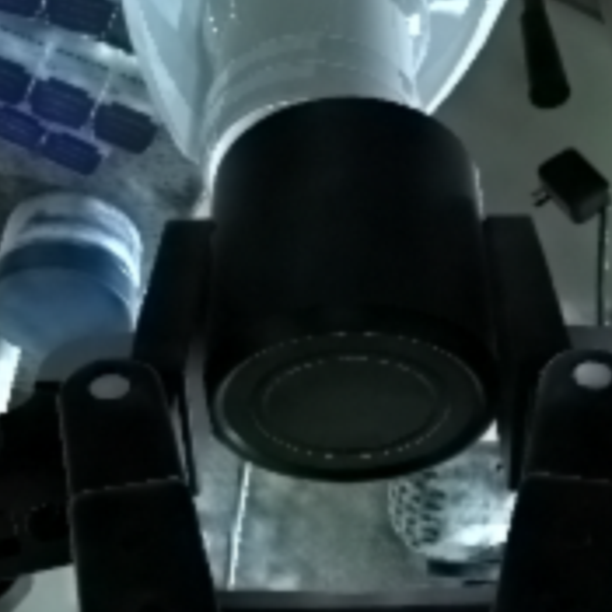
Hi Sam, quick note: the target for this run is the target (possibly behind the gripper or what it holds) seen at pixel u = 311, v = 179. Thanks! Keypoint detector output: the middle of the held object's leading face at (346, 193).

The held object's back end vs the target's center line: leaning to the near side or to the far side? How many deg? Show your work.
If it were straight, the held object would be seen about 45° from end-on
It's seen about 46° from end-on
Its back end leans 46 - 45 = 1° to the far side, so its leading end points to the near side
Answer: Far side, 1°
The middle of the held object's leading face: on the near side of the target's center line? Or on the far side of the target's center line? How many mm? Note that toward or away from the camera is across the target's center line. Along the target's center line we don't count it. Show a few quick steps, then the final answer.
Leading end at (346, 193), target at (311, 179)
Gap along the axis ≈ 1.6 mm
Pushed straight on, it lands at (345, 185)
Its miss has a component of 6.6 px to the far side
Scale that way ≈ 4.59 px/mm
Offset = 6.6 / 4.59 = 1.4 mm
Answer: Far side, 1.4 mm
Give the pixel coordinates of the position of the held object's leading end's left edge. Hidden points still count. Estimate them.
(213, 193)
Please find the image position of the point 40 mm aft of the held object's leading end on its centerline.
(349, 408)
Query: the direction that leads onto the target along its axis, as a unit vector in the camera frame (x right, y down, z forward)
[-0.02, -0.69, 0.73]
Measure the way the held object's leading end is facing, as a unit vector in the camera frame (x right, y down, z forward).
[-0.02, -0.71, 0.71]
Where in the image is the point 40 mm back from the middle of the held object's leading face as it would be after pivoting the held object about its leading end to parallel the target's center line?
(349, 403)
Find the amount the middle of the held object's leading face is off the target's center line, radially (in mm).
5.7 mm
